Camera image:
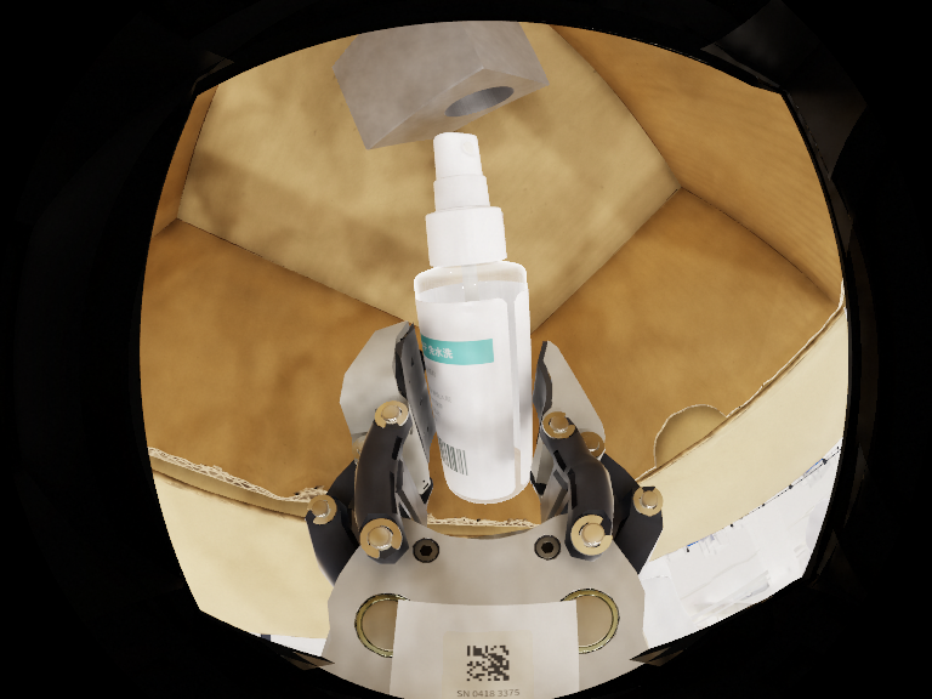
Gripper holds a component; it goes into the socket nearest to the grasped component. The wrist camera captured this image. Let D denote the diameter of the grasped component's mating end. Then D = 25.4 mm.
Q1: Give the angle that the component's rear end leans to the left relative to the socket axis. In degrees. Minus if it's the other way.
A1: 15
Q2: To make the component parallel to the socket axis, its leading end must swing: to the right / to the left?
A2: left
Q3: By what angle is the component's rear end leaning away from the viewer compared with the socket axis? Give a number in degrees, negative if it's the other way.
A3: -7
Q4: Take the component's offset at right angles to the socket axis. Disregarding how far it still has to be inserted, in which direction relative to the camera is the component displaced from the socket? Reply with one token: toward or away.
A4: toward
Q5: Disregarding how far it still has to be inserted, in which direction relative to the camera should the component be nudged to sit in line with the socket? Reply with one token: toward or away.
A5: away
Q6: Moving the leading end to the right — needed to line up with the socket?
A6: yes
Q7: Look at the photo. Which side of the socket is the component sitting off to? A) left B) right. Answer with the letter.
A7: A
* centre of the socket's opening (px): (479, 102)
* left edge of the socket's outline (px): (445, 114)
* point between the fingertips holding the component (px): (479, 351)
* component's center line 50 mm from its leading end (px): (469, 276)
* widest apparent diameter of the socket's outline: 73 px
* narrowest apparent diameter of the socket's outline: 19 px
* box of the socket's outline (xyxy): [444, 86, 514, 116]
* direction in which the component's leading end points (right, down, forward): [-0.10, -0.93, -0.34]
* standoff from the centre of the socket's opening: 12 mm
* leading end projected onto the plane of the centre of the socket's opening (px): (442, 108)
